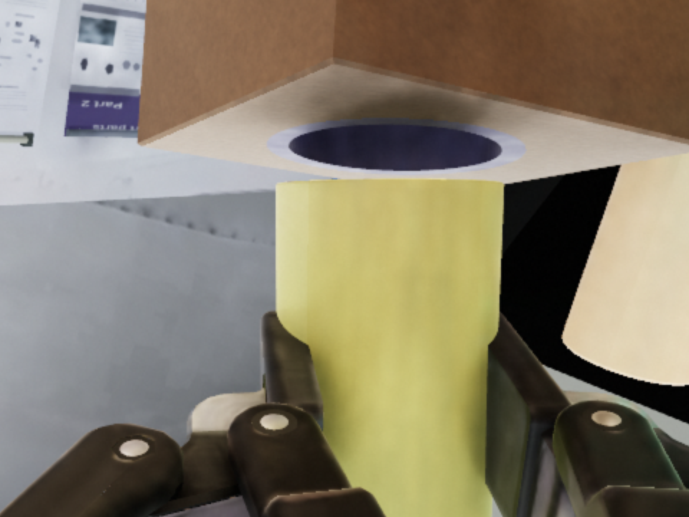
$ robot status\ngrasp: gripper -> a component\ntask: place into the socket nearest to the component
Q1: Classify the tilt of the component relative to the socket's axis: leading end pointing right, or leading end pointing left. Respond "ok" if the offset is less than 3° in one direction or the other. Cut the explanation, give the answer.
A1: ok
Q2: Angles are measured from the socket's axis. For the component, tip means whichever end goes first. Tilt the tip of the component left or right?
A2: Right
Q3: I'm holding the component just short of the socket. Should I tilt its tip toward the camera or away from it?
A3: Away from the camera.
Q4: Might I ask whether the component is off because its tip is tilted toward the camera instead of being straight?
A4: Yes
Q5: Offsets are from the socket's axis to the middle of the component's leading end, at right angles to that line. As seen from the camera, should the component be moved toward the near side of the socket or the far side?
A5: far
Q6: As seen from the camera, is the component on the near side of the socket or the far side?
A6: near
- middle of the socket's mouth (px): (393, 150)
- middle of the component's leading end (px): (386, 183)
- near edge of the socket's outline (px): (395, 124)
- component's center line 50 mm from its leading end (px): (379, 469)
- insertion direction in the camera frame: [0.06, -1.00, 0.01]
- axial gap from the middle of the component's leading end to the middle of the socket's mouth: 10.7 mm
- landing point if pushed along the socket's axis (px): (390, 120)
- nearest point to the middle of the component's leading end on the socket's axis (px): (389, 205)
